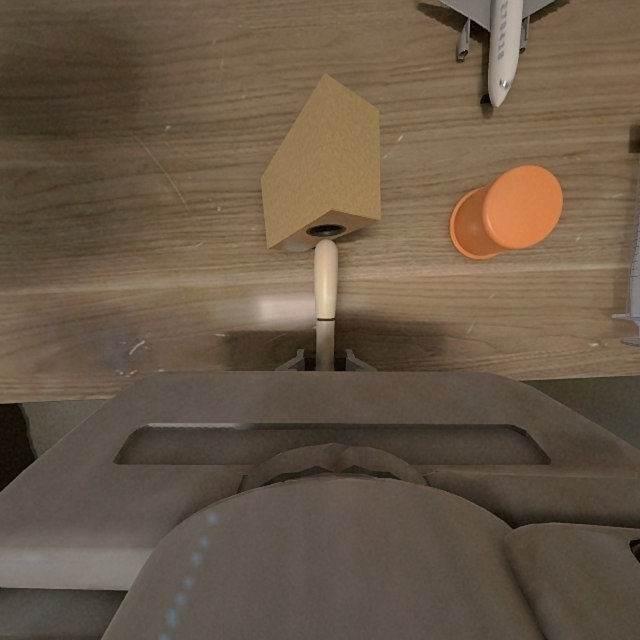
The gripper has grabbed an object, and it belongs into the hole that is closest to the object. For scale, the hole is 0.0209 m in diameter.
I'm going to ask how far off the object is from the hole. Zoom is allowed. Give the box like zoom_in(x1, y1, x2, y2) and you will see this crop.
zoom_in(240, 210, 370, 340)
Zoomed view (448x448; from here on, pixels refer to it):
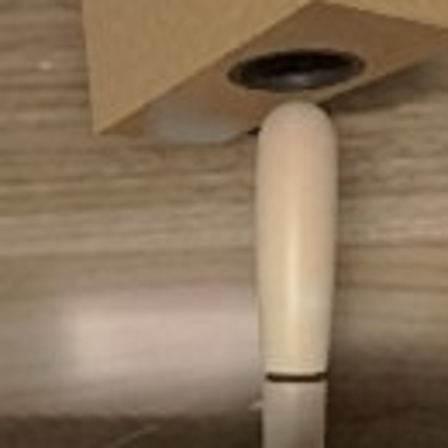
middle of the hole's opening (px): (296, 72)
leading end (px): (297, 102)
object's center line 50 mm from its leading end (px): (294, 348)
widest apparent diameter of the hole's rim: 116 px
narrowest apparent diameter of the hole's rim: 35 px
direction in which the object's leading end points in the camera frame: [0.01, -0.99, -0.17]
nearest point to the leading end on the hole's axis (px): (296, 81)
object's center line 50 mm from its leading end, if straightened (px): (310, 348)
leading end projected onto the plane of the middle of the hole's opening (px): (297, 93)
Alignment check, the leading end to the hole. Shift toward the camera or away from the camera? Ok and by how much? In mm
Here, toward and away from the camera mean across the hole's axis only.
toward, 14.3 mm
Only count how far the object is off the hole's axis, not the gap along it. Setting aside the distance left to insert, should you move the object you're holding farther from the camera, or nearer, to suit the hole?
Nearer
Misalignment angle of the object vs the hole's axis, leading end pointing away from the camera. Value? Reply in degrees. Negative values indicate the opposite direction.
-1
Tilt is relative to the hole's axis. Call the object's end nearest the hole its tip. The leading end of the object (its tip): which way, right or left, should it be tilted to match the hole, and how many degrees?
Left, 4°
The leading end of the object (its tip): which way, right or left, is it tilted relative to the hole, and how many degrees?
Right, 4°
